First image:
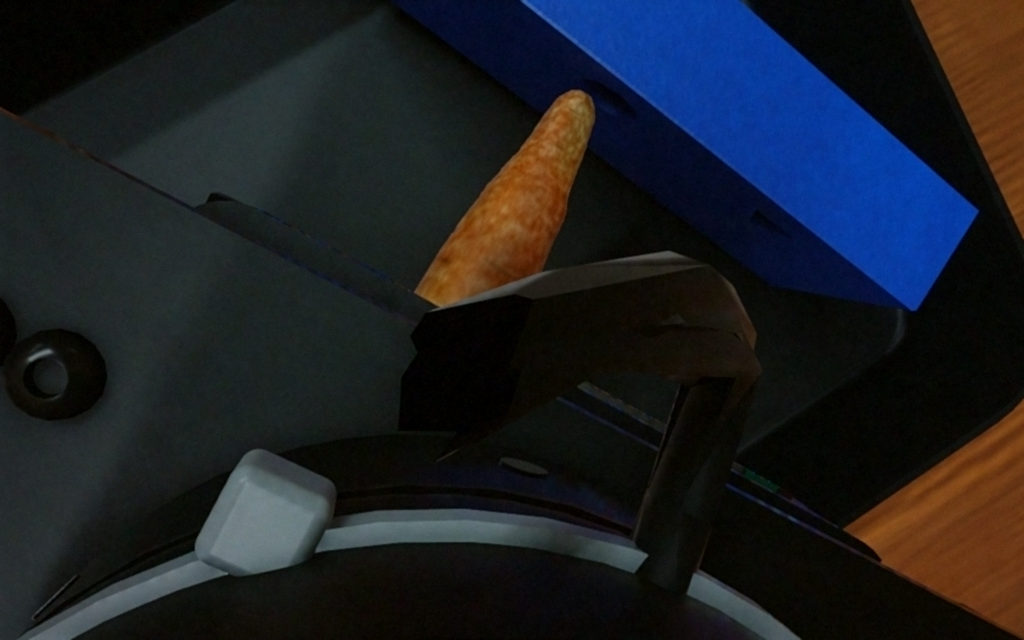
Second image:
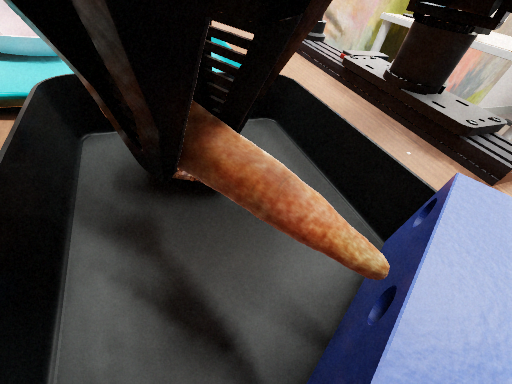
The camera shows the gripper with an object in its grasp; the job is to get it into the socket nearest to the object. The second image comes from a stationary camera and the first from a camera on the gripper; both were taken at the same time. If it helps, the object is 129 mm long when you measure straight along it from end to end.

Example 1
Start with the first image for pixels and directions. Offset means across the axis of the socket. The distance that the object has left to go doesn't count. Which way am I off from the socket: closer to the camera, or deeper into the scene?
Closer to the camera.
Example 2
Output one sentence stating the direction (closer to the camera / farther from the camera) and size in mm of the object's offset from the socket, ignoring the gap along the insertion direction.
The object is 6.7 mm closer to the camera.
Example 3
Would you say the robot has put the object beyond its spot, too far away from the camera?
No
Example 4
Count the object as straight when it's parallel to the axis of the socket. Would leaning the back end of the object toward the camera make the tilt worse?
Yes
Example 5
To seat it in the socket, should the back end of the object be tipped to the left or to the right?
left
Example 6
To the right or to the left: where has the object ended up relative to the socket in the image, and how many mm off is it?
To the left, 4.5 mm
